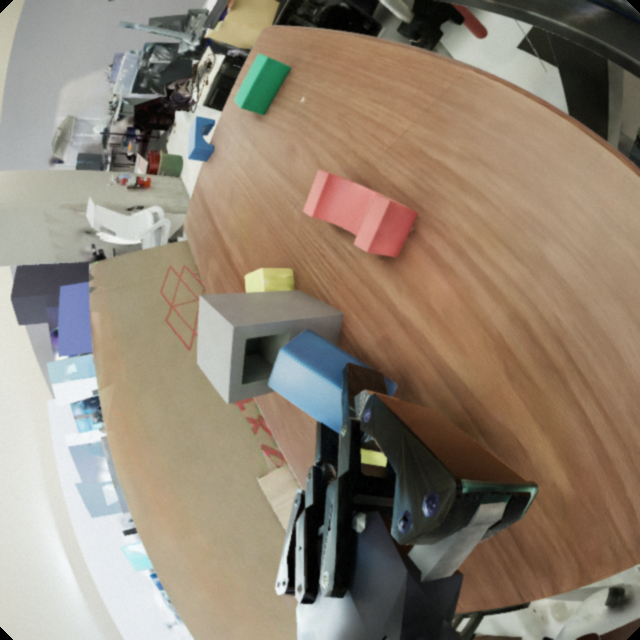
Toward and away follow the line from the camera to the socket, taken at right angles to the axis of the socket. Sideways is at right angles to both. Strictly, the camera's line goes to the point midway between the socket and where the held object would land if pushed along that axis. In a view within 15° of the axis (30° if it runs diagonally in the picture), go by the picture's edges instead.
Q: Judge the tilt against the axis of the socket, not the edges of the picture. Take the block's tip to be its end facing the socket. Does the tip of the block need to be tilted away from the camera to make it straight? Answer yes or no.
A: yes
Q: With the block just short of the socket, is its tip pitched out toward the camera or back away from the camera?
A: Out toward the camera
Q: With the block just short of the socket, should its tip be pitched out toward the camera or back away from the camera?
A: Back away from the camera
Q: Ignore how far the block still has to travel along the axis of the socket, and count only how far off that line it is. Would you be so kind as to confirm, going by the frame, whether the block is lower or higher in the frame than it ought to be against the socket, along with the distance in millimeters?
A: Higher, 8.9 mm
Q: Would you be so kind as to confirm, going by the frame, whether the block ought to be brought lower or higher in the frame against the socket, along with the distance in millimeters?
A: Lower, 8.9 mm
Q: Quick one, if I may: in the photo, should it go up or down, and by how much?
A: Down, 8.9 mm
